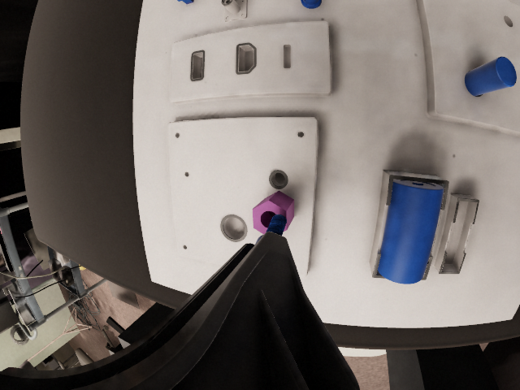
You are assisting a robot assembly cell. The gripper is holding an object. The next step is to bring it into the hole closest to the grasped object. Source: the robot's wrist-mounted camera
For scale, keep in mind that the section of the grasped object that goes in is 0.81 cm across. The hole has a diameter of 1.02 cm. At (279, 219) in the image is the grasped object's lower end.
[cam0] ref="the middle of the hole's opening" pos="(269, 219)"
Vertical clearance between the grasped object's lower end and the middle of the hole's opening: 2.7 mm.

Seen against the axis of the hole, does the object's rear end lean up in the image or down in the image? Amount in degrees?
16.1 degrees down
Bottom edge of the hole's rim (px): (269, 228)
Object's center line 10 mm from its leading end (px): (275, 231)
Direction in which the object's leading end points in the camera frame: [0.29, -0.49, 0.82]
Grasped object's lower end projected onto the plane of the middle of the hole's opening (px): (280, 218)
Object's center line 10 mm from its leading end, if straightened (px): (275, 226)
